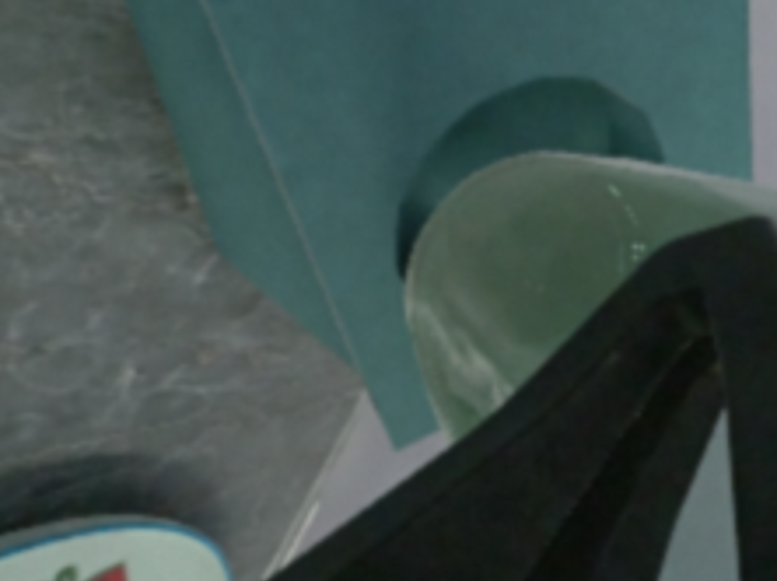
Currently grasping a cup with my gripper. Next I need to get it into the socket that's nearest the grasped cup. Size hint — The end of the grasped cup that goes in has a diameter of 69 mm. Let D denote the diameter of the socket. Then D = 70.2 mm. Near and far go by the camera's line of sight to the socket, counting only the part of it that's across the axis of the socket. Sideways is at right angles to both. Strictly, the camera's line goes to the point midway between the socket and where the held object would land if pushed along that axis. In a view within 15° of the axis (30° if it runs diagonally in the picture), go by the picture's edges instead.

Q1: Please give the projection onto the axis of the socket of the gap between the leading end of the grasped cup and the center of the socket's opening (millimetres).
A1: 7 mm
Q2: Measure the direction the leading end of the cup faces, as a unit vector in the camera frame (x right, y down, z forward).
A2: [-0.42, -0.33, 0.84]
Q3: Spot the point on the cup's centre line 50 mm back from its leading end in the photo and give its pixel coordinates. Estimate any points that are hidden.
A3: (644, 375)
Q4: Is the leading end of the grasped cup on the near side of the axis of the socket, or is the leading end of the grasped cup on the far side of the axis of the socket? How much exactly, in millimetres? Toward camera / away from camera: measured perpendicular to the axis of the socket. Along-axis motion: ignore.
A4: far side, 4 mm
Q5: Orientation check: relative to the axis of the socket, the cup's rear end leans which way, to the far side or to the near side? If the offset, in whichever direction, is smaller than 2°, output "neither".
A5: near side
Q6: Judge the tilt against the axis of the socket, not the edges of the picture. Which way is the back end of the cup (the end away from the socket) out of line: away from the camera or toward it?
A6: Toward it
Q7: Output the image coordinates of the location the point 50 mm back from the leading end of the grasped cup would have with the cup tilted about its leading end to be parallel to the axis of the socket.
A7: (644, 409)
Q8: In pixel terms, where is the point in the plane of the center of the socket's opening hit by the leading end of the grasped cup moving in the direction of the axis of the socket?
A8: (515, 263)
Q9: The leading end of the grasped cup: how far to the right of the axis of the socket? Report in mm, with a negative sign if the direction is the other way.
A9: -11
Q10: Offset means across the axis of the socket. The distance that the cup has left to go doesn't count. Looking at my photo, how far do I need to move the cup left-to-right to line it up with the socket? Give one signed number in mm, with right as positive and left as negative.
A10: +11 mm
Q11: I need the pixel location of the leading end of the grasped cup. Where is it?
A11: (528, 277)
